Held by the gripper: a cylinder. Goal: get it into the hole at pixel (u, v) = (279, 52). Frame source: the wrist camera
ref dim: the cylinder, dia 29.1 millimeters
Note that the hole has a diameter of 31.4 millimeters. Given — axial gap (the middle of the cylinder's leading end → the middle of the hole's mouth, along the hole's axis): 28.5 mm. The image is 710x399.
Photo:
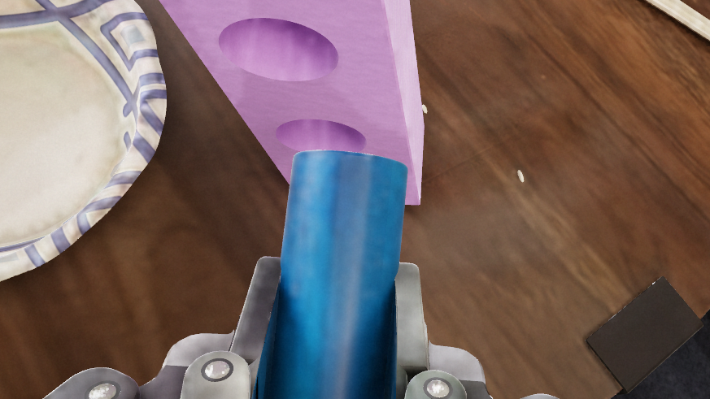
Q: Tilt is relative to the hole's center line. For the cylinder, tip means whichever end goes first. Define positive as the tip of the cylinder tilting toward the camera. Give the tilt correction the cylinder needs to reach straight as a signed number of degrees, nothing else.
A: -13

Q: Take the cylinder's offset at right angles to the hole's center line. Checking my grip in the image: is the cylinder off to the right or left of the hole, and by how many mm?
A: Right, 21.6 mm

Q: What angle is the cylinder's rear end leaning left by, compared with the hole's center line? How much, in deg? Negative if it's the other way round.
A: 0
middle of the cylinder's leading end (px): (351, 160)
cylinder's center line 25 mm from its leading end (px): (340, 259)
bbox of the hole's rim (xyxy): [218, 17, 338, 81]
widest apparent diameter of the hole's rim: 121 px
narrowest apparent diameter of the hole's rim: 60 px
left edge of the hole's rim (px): (218, 43)
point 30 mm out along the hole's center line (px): (264, 156)
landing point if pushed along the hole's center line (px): (360, 62)
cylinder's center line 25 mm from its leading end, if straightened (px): (342, 257)
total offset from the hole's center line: 21.7 mm
